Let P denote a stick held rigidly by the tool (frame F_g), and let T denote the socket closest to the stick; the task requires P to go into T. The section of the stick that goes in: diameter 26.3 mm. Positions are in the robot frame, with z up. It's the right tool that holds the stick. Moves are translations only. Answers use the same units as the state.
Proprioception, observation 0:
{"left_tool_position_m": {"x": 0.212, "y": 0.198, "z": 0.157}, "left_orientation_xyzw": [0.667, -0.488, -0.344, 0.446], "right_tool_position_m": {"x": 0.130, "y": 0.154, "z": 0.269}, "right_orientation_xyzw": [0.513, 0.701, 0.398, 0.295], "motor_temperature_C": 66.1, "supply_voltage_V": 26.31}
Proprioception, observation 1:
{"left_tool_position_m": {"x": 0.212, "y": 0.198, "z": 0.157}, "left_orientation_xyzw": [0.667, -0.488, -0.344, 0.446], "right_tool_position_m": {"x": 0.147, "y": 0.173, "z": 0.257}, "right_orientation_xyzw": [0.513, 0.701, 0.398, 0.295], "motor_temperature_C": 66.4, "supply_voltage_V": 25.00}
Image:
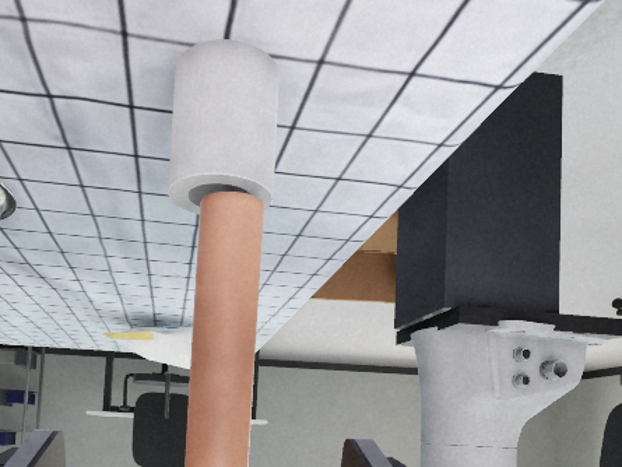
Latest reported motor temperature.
66.4 C

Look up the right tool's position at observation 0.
{"x": 0.130, "y": 0.154, "z": 0.269}
